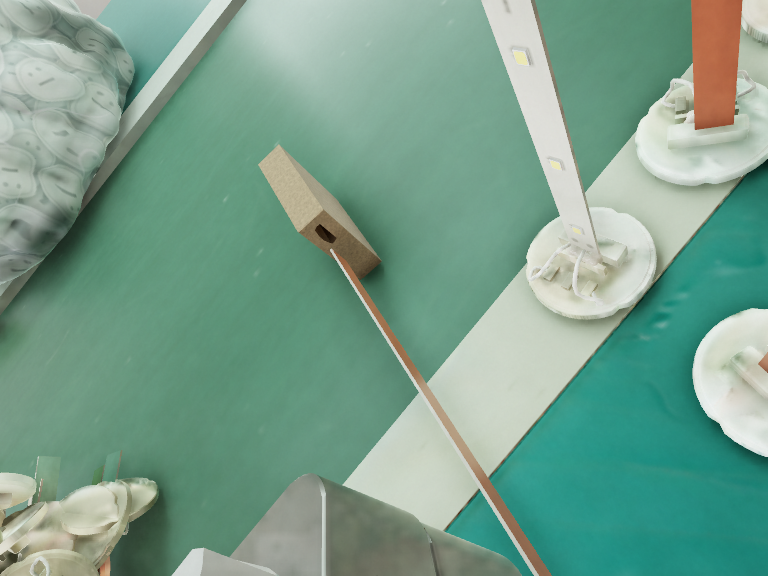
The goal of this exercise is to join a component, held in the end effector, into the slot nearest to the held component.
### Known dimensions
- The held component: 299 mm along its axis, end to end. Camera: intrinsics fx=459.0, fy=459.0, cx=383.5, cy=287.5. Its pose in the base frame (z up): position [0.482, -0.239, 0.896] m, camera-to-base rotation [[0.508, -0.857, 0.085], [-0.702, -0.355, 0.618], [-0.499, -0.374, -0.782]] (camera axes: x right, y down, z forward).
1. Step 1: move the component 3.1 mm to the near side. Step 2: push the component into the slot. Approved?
No. Swing the component's tail end 5 deg to the far side, pivoting on its leading end. Then make that move, and push it straight in.
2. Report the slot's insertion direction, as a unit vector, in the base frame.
[0.38, 0.92, 0.00]
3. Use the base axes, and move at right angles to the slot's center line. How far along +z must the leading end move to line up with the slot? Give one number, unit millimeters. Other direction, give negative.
3.0
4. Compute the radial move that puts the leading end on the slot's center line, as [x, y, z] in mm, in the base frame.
[0.8, -0.3, 3.0]
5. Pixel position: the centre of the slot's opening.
[325, 234]
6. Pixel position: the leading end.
[338, 255]
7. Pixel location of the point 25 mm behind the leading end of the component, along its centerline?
[361, 294]
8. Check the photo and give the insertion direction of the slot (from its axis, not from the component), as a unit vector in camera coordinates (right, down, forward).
[-0.46, -0.65, 0.60]
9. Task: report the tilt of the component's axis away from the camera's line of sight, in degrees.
42 deg
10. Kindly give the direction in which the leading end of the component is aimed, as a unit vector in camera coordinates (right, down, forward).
[-0.41, -0.62, 0.67]
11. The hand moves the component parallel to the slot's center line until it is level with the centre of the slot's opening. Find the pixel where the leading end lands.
[328, 239]
